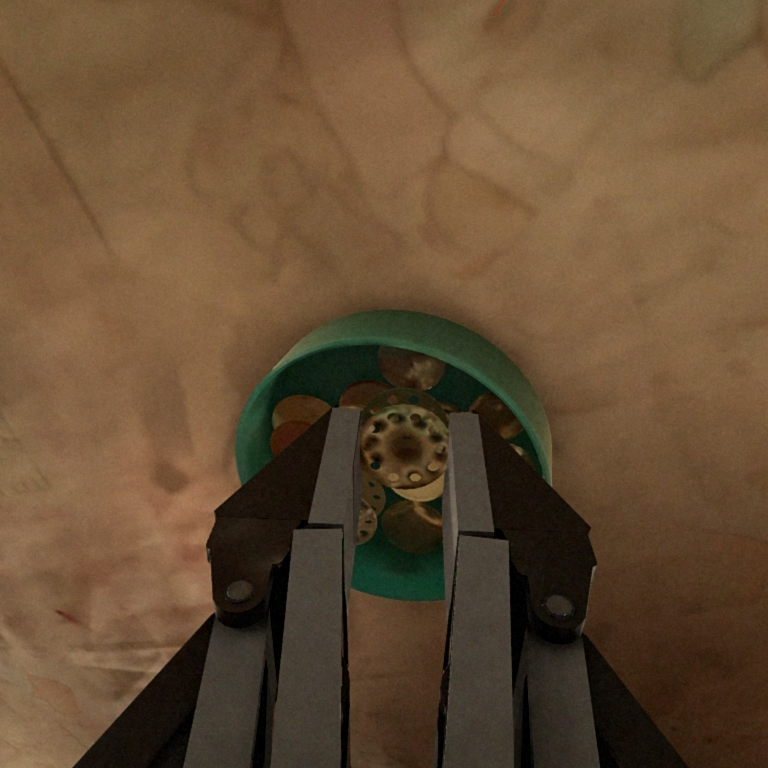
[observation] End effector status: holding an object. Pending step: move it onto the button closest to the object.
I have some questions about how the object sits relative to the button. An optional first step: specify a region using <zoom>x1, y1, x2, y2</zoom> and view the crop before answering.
<zoom>290, 280, 500, 490</zoom>
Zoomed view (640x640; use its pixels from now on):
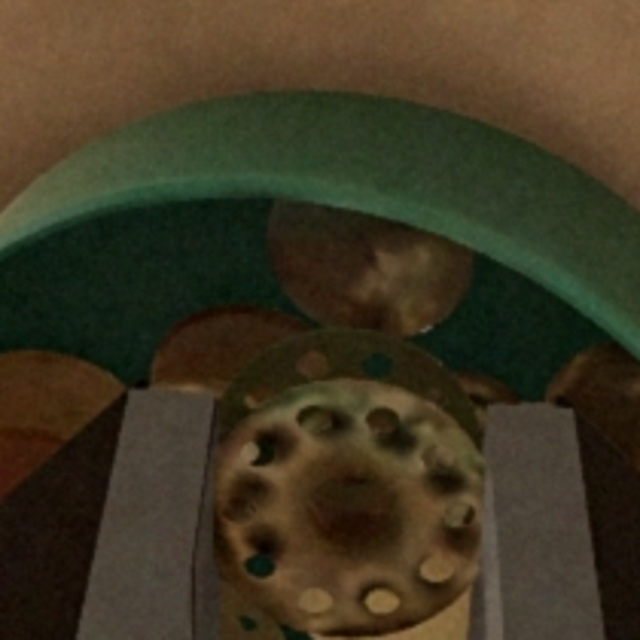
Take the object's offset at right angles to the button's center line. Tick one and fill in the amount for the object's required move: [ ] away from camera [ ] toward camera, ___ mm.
Toward camera, 2.6 mm
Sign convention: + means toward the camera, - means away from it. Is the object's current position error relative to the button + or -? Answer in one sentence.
The error is -.
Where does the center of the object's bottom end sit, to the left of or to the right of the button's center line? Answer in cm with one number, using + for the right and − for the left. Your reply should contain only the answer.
0.43
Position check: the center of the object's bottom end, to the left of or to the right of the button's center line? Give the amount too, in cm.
0.43 cm right
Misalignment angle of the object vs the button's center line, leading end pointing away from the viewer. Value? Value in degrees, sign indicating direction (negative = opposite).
12
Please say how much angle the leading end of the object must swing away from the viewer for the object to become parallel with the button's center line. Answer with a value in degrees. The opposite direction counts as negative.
-12
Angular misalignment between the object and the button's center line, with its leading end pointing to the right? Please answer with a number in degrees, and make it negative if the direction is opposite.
-8
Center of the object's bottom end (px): [345, 450]
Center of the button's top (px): [365, 255]
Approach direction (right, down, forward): [0.23, -0.50, 0.84]
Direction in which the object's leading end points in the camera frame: [0.04, -0.37, 0.93]
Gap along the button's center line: 2.34 cm
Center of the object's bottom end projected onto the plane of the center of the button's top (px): [403, 298]
